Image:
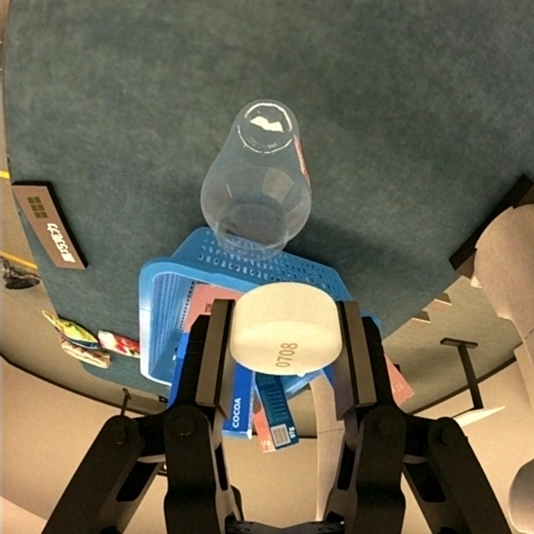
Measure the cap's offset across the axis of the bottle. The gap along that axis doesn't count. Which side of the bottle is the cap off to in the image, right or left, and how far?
Right, 15 mm

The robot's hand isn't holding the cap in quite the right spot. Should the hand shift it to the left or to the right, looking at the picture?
It should shift it to the left.
